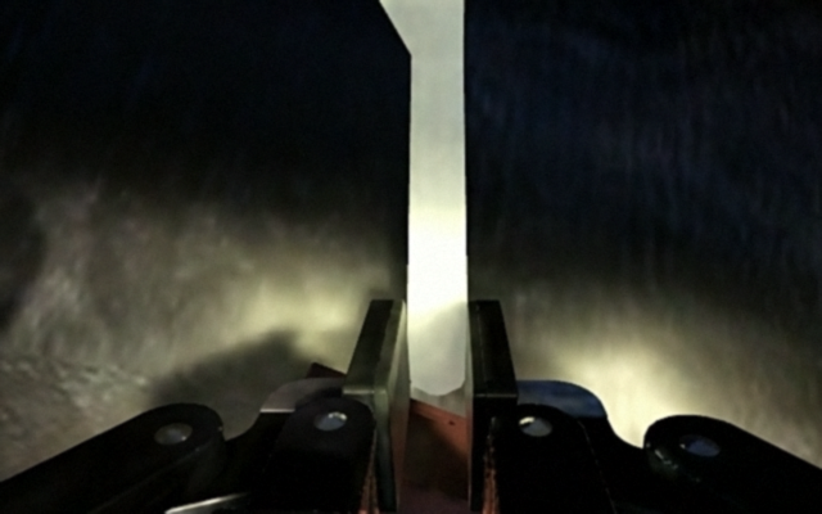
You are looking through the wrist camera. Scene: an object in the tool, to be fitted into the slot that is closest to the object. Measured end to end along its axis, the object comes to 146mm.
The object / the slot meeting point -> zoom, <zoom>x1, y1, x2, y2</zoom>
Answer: <zoom>280, 180, 570, 470</zoom>
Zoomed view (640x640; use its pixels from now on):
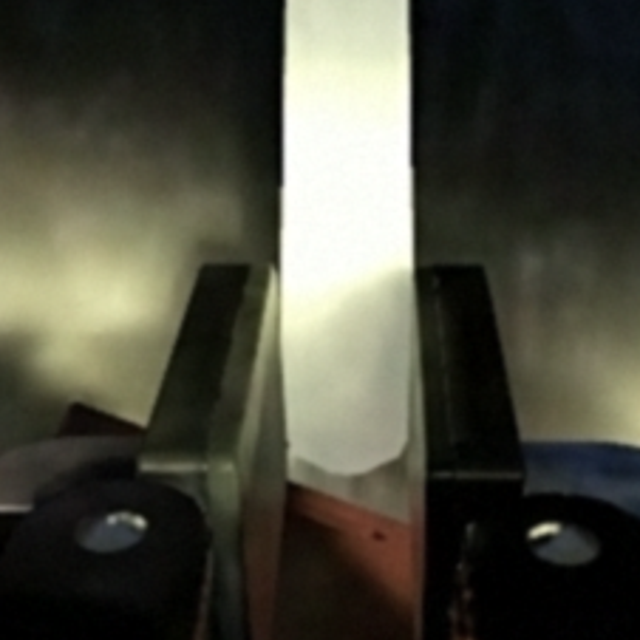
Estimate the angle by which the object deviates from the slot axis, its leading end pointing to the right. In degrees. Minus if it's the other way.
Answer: 22
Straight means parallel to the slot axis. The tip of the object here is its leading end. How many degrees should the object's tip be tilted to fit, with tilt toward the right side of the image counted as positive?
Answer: -22°
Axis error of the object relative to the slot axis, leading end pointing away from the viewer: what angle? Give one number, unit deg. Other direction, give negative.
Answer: 8
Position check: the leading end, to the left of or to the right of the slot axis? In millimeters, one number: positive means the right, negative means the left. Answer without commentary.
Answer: 0.5
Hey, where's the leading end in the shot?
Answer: x=349, y=470
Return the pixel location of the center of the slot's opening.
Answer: x=323, y=516
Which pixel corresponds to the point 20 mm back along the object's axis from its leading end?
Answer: x=344, y=281
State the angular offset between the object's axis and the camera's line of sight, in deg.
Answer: 57
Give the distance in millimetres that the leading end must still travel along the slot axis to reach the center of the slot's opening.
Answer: 5.8 mm
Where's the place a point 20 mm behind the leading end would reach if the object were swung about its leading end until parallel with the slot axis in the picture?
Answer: x=431, y=292
